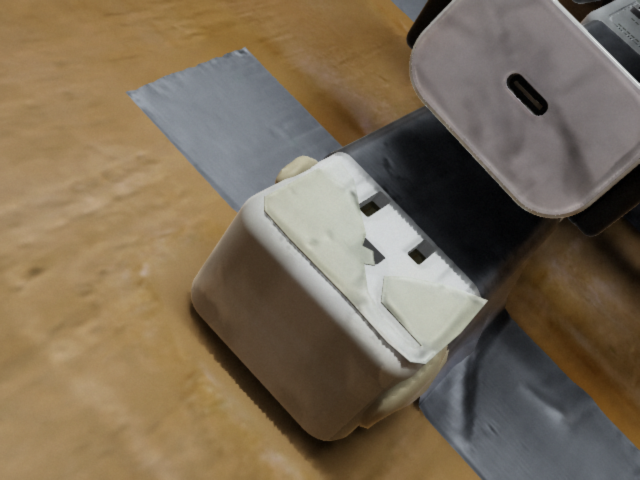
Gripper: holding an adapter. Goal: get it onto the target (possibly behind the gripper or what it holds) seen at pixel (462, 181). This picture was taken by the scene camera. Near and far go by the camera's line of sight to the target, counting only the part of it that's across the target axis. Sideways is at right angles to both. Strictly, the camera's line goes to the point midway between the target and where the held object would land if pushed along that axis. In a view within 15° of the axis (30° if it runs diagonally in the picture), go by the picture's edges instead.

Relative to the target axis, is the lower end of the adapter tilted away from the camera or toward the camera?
Toward

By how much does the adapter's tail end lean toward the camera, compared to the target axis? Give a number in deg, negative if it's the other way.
-19

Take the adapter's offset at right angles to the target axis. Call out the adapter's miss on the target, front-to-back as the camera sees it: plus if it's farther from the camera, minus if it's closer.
-3.8 mm

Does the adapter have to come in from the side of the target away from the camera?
No

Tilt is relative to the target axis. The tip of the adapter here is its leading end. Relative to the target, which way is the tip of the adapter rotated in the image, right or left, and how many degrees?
Left, 5 degrees

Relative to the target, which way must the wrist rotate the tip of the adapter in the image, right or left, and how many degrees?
Right, 5 degrees

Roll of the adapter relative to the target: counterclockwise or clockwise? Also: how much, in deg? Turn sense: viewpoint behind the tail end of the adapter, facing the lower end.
Clockwise, 1°

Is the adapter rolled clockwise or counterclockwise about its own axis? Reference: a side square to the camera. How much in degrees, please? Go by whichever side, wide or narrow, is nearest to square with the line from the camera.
Clockwise, 6°

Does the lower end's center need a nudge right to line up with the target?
Yes

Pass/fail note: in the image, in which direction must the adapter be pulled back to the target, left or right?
Right
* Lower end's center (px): (486, 148)
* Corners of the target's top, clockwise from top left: (339, 148), (446, 95), (566, 210), (484, 293)
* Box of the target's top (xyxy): [339, 95, 566, 293]
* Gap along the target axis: 0.0114 m
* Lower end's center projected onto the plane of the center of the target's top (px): (453, 185)
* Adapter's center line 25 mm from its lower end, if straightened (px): (570, 54)
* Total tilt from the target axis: 20°
